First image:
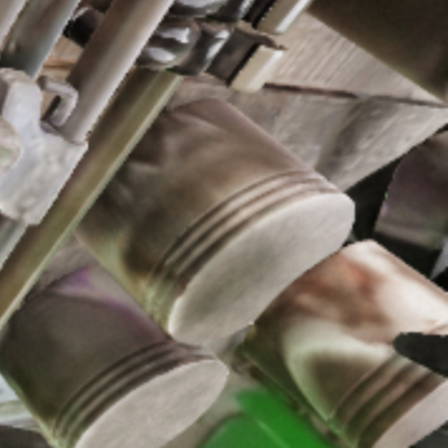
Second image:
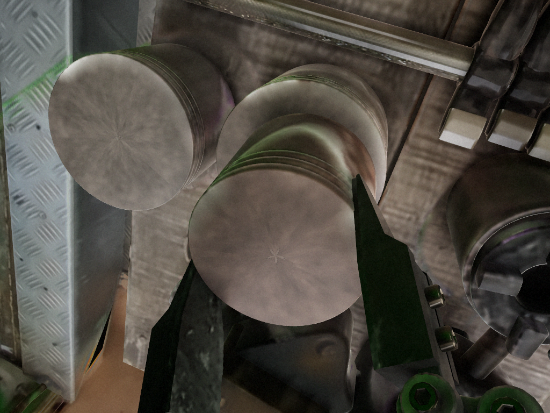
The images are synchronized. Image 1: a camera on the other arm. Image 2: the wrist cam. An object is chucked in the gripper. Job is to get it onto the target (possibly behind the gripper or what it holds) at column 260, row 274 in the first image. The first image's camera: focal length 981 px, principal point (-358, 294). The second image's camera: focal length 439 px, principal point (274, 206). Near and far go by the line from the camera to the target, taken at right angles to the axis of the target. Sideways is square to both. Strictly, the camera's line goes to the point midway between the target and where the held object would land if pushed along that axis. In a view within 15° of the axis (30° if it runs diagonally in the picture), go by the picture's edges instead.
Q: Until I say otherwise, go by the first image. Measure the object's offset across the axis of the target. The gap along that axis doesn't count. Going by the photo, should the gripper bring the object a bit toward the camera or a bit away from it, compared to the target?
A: A bit away from the camera, 6 mm.
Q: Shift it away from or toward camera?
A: Away
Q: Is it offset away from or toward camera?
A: Toward
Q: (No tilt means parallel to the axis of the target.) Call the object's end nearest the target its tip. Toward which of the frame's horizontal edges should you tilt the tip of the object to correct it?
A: Toward the top edge
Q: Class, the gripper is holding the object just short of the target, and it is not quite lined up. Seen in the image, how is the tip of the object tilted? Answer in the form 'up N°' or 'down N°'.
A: down 4°
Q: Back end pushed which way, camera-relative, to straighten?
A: Toward the camera.
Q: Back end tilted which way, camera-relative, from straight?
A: Away from the camera.
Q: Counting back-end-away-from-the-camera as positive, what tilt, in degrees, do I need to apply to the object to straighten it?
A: -3 degrees
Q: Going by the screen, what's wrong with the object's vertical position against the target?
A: It's high
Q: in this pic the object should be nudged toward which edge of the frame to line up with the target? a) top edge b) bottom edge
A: b
